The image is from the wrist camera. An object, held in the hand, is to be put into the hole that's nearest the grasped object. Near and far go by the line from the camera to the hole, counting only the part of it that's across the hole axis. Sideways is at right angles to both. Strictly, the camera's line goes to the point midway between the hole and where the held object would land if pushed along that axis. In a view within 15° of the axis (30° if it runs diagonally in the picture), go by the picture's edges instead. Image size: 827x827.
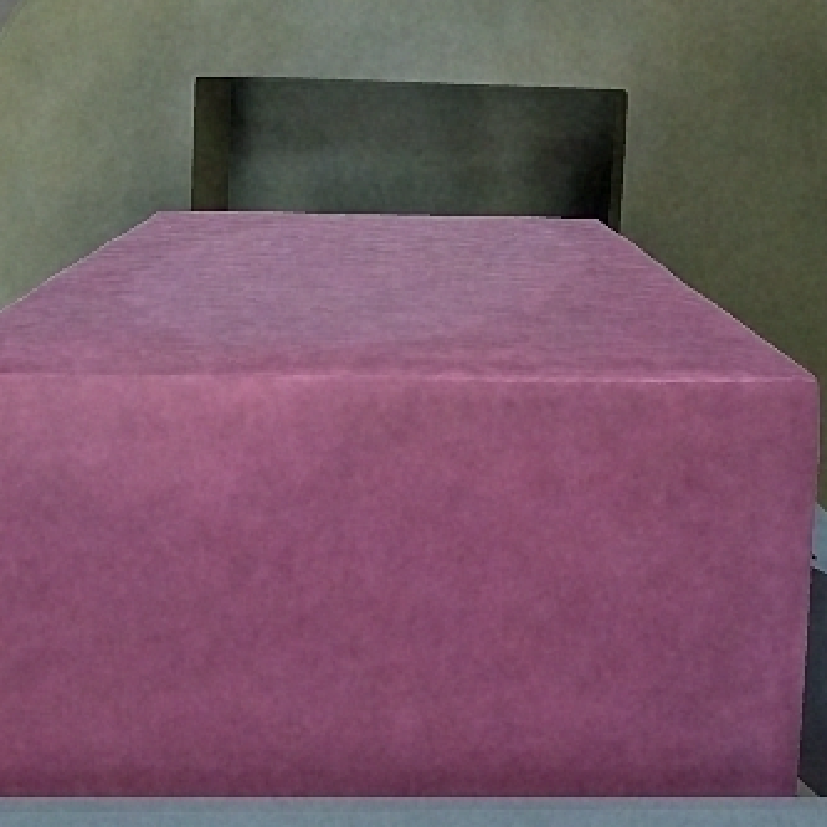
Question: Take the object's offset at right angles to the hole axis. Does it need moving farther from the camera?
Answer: No.

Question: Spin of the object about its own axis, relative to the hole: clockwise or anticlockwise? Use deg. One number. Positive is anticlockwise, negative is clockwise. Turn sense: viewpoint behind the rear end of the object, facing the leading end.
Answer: 1

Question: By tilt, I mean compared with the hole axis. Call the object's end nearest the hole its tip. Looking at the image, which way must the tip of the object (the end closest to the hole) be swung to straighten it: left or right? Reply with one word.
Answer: right

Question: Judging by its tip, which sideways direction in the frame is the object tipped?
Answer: Left
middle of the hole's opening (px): [394, 299]
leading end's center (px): [372, 430]
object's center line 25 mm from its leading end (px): [366, 534]
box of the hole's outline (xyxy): [183, 73, 627, 534]
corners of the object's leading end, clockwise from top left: [154, 207], [596, 216], [581, 642], [149, 641]
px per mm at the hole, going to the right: 7.1
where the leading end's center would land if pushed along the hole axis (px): [381, 408]
